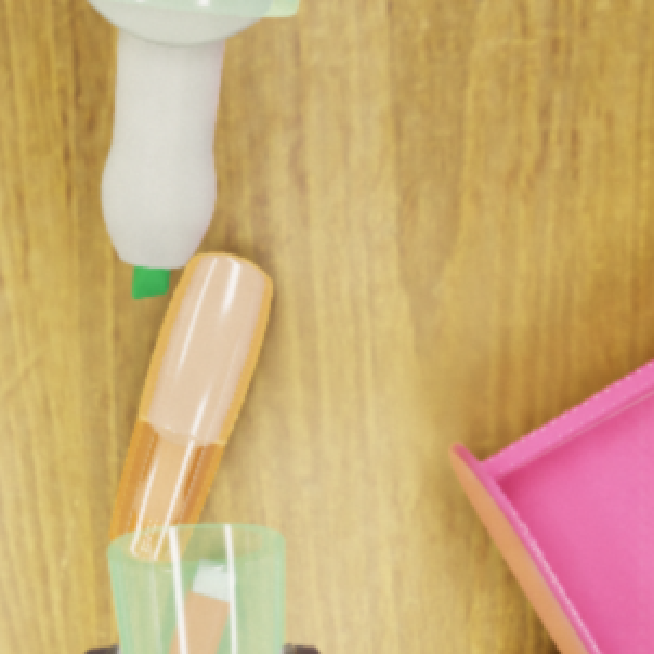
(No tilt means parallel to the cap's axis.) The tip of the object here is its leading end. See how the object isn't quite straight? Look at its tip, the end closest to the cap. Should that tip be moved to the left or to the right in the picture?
Right
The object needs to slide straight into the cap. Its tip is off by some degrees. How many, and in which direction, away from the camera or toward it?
13 degrees, away from the camera.
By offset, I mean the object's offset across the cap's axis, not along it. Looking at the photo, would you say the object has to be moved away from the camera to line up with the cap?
Yes
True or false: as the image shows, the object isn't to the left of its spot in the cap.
False
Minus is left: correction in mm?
4 mm
